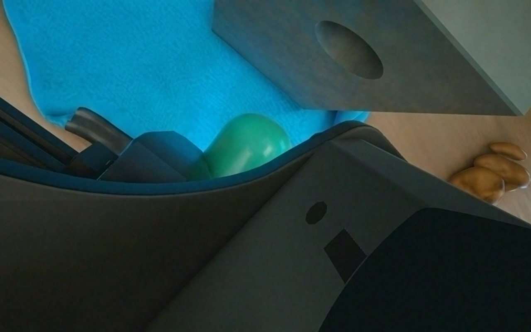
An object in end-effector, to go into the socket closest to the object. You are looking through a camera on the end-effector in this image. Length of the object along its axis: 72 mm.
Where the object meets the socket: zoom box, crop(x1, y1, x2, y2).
crop(220, 0, 500, 280)
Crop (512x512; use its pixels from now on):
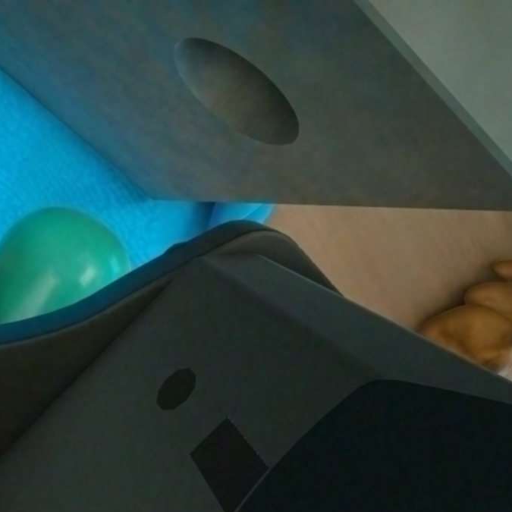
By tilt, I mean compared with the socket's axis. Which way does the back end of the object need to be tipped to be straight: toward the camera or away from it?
The back end needs to be tipped toward the camera.
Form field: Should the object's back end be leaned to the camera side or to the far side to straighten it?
The back end should be leaned 4° to the camera side.
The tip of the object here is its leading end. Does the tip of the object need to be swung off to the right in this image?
No.
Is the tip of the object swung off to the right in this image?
Yes.
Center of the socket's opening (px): (233, 95)
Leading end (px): (111, 230)
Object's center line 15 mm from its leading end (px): (43, 296)
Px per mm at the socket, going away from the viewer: 2.7
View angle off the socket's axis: 68°
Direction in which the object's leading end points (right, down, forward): [0.72, -0.69, -0.10]
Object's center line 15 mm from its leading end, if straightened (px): (53, 306)
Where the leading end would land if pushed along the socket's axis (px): (222, 85)
